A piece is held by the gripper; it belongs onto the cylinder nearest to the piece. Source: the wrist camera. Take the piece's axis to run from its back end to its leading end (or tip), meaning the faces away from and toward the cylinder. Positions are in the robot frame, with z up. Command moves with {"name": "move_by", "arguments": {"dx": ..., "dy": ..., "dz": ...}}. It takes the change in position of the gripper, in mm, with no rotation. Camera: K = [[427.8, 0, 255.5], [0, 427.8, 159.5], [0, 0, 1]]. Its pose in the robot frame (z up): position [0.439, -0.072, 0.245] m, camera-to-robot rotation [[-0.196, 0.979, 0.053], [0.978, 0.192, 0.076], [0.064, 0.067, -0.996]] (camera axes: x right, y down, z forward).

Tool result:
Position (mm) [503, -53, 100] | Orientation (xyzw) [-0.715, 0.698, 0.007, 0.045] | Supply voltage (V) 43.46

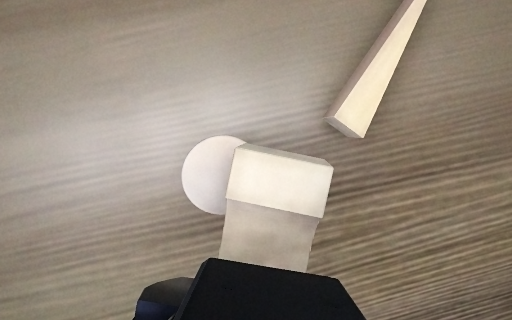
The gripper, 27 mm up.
{"name": "move_by", "arguments": {"dx": 0, "dy": 0, "dz": 27}}
